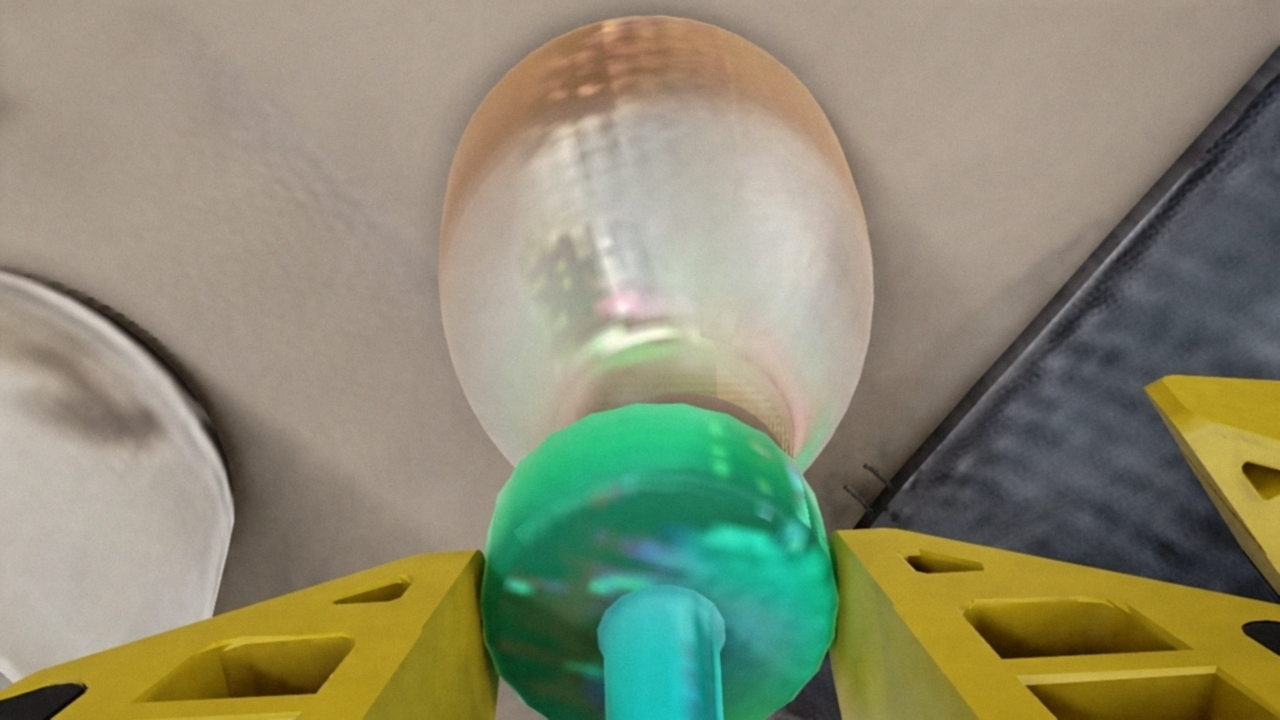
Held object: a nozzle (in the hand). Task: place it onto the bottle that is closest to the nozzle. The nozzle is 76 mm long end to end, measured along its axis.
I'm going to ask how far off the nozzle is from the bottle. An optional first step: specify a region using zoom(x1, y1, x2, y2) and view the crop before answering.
zoom(360, 120, 960, 720)
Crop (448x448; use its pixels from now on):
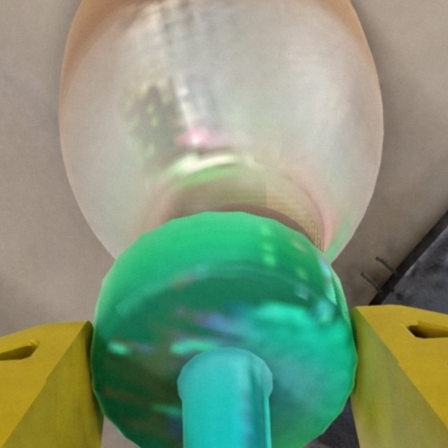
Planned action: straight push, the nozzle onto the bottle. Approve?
No. Move the nozzle 2.9 mm to the right and 2.8 mm further from the camera. Then push it straight on.
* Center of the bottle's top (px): (237, 276)
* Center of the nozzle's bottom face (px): (220, 315)
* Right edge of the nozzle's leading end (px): (344, 304)
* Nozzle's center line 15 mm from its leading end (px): (225, 396)
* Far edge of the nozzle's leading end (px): (230, 409)
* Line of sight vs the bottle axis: 35 degrees
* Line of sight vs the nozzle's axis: 37 degrees
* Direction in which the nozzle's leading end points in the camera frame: [-0.03, -0.46, 0.89]
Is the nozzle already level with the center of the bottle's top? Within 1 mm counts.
No
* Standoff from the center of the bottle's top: 12.4 mm
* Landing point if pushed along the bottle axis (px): (216, 262)
